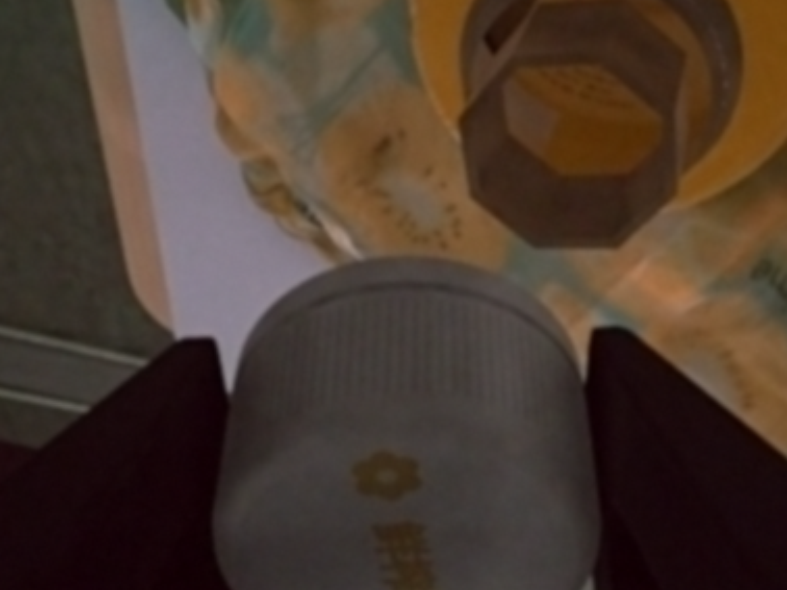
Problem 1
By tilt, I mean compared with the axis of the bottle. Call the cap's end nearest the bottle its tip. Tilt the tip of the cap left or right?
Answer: Right
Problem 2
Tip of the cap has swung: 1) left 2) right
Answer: 1
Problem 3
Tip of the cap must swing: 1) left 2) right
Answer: 2
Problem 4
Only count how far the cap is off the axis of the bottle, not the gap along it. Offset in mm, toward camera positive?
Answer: -8.2 mm
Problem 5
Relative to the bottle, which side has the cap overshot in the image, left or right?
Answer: Left
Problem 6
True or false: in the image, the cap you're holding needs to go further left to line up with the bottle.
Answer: False
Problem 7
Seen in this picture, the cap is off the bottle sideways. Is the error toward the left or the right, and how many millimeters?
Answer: Toward the left, 5.8 mm
